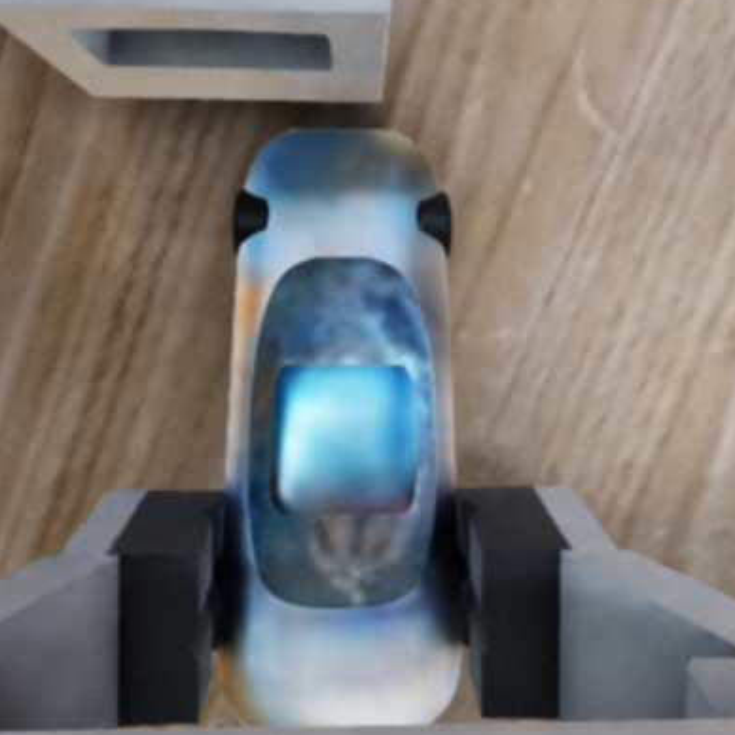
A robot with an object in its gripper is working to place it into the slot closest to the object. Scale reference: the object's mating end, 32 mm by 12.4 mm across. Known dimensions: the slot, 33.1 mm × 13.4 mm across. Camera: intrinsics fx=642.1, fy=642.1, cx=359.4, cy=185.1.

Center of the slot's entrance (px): (207, 50)
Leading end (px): (342, 129)
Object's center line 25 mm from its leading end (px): (341, 288)
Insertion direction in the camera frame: [0.02, -0.98, 0.18]
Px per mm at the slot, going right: 7.7
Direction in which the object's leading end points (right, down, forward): [0.00, -0.95, 0.30]
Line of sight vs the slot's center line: 69 deg
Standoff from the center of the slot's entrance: 5.8 mm
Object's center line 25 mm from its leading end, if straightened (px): (338, 290)
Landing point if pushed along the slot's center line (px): (343, 94)

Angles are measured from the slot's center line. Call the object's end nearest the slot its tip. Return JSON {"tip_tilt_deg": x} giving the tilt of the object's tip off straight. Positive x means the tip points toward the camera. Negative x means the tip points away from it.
{"tip_tilt_deg": -7}

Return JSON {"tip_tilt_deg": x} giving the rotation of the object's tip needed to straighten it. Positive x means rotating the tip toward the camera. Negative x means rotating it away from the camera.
{"tip_tilt_deg": 7}

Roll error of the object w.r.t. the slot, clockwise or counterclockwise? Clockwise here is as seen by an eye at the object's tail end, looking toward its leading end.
Clockwise

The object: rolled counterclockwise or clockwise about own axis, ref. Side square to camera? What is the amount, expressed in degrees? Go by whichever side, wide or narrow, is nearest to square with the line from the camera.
1 deg clockwise

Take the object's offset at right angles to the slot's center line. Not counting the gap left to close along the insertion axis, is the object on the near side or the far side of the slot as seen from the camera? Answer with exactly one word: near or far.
far

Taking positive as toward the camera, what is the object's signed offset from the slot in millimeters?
-14.7 mm
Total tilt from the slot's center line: 7 deg
